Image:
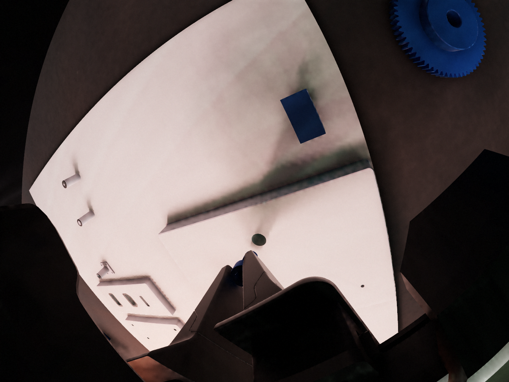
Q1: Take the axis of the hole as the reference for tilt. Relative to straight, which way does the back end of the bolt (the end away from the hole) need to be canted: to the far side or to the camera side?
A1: Far side
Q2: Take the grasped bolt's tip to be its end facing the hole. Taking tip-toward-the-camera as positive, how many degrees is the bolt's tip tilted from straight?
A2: -19 degrees
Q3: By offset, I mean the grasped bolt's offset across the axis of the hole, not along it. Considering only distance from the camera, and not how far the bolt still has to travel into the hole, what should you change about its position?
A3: Move it closer to the camera
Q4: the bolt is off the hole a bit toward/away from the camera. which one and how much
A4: away, 10 mm
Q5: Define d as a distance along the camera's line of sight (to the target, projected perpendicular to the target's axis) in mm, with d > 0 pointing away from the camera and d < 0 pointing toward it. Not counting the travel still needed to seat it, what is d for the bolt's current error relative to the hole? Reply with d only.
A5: 10
